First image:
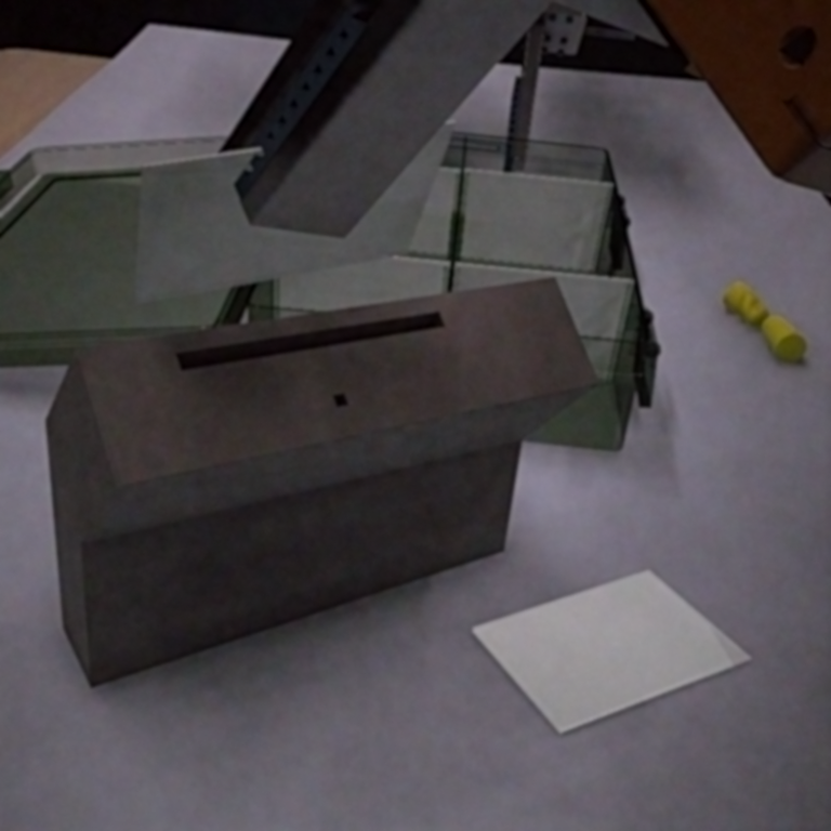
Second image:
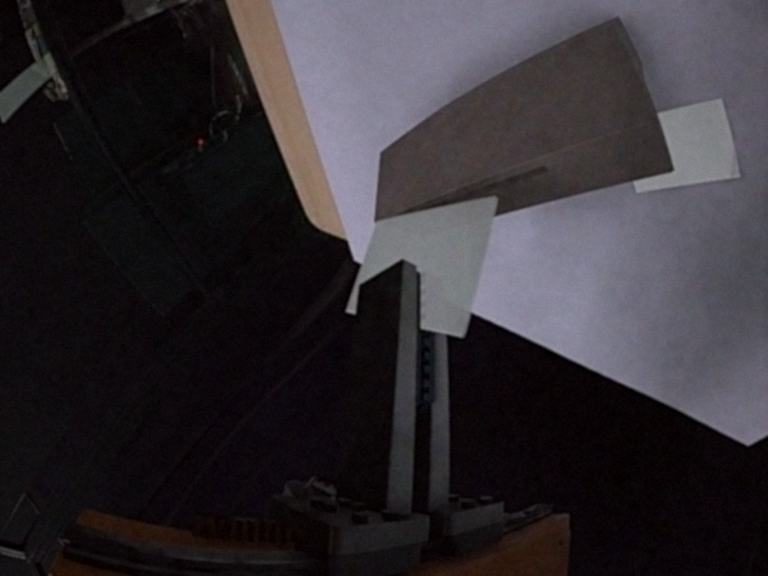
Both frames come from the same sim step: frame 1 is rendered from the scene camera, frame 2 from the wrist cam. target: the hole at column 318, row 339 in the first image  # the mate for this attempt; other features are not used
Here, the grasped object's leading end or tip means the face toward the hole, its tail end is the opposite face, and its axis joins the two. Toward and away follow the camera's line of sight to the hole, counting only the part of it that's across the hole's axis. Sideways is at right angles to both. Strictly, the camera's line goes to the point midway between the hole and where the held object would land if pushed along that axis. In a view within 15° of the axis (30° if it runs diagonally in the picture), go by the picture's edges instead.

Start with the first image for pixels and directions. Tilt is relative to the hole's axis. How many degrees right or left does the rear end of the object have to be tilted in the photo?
12.7° right.
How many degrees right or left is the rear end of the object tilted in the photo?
12.7° left.
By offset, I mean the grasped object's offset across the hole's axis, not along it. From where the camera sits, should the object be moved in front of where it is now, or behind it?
in front
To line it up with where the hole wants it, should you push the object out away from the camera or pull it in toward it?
Pull in
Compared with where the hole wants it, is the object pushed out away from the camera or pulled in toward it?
Pushed out
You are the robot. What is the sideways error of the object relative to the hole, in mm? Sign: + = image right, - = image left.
-15.1 mm
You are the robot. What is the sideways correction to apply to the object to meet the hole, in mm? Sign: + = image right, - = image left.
+15.1 mm
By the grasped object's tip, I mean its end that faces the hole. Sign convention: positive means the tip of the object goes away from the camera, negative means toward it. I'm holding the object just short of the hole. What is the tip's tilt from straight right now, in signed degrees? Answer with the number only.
-2.1
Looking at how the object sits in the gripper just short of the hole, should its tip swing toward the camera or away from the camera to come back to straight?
Its tip should swing 2.1° away from the camera.
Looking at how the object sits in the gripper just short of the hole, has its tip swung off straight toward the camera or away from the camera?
Its tip has swung 2.1° toward the camera.
